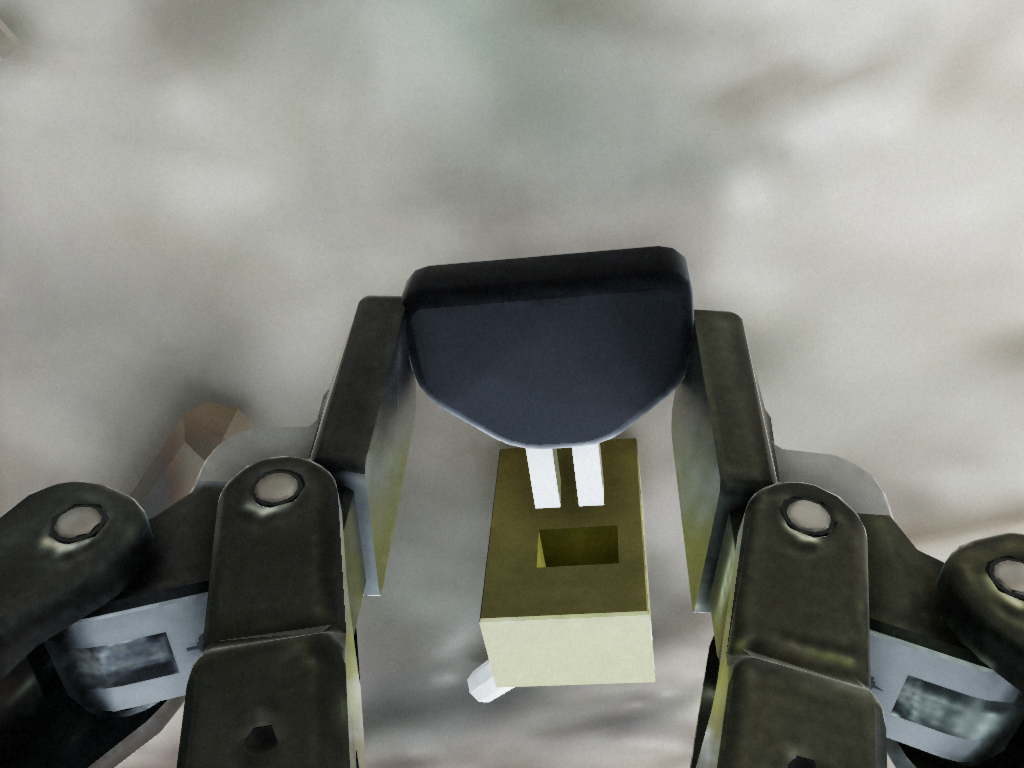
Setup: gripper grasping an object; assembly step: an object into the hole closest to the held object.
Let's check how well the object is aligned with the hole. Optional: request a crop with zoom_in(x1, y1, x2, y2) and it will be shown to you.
zoom_in(450, 300, 770, 620)
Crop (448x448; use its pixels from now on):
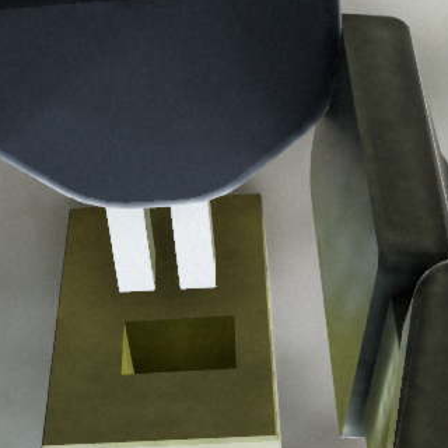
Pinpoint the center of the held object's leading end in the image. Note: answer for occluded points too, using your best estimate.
(167, 271)
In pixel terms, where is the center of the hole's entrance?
(178, 344)
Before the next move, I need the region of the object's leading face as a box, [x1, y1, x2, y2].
[119, 250, 215, 291]
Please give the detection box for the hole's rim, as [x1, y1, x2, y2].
[121, 315, 236, 374]
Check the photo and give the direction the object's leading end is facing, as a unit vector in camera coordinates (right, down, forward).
[0.13, 0.80, 0.59]
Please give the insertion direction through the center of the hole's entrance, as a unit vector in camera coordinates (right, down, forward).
[0.15, 0.80, 0.58]
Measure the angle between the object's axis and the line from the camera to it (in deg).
47 degrees
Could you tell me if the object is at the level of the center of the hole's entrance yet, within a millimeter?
No
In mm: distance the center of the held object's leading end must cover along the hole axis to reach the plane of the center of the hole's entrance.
12 mm
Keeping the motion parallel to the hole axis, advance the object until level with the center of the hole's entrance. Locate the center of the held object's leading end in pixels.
(179, 345)
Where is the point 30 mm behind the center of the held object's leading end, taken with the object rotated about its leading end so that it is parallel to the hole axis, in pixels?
(134, 56)
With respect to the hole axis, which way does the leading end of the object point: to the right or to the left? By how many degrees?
Left, 1 degree
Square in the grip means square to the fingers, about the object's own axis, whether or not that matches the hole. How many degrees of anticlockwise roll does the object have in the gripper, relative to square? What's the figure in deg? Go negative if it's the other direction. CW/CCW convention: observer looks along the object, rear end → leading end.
-1
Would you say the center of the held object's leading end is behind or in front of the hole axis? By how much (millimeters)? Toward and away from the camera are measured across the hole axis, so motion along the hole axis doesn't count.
0 mm
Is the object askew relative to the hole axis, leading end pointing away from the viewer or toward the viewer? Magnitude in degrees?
0 degrees
